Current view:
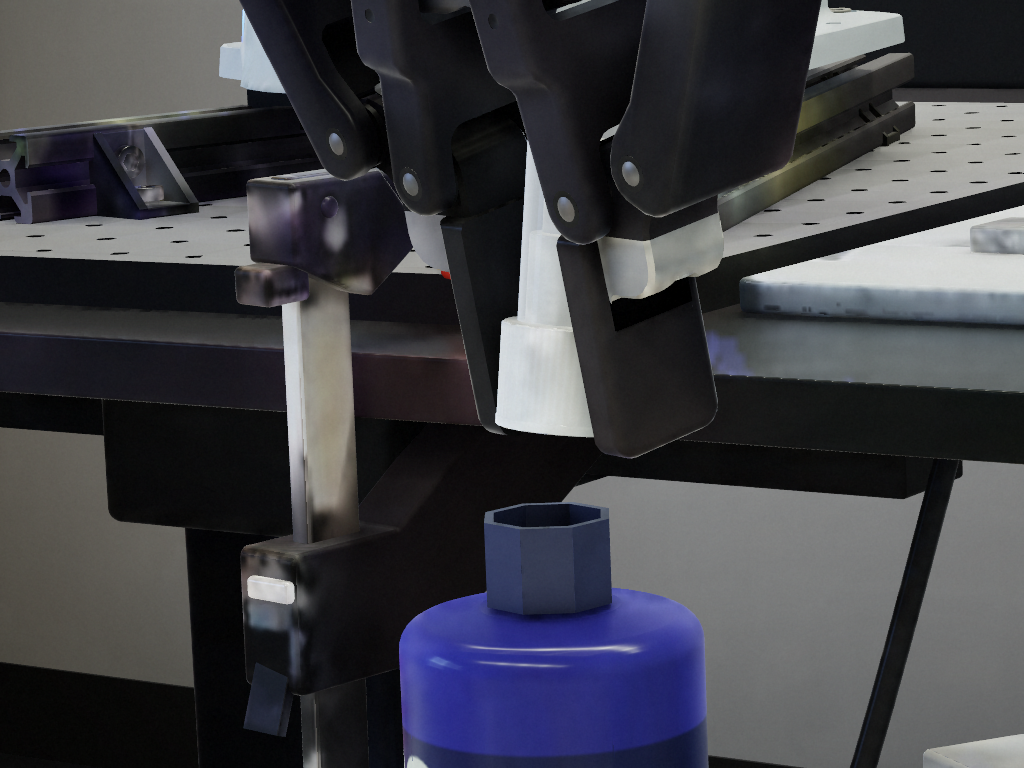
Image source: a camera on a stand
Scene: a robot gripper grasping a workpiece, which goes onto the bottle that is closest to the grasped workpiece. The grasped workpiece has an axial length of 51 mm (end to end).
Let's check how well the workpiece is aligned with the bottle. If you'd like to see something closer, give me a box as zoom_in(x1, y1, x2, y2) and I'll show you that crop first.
zoom_in(370, 260, 750, 640)
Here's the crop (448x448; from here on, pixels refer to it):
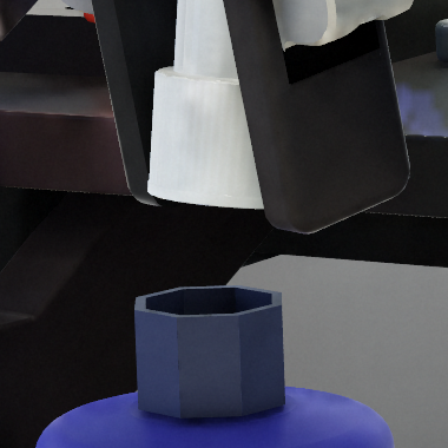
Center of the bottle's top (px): [208, 300]
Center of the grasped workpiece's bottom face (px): [247, 197]
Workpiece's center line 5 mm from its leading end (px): [249, 161]
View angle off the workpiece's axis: 83°
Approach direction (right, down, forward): [0.04, 0.98, 0.17]
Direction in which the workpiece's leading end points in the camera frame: [-0.05, 0.99, 0.10]
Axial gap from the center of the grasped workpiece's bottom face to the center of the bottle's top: 15.2 mm
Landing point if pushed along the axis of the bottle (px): [250, 304]
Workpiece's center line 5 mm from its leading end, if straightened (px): [246, 161]
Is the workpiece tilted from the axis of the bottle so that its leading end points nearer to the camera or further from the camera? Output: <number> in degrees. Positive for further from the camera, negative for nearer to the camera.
-4
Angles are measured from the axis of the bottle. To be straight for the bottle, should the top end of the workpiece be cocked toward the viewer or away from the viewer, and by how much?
Toward the viewer, 4°
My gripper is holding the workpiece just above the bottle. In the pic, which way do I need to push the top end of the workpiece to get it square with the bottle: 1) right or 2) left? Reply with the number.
2
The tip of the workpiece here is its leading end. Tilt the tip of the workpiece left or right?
Right
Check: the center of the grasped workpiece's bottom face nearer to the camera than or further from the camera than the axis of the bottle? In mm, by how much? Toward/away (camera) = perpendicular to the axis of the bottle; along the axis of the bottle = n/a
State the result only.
3.1 mm nearer
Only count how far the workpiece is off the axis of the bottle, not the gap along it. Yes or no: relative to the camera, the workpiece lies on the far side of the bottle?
No
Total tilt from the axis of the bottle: 6°
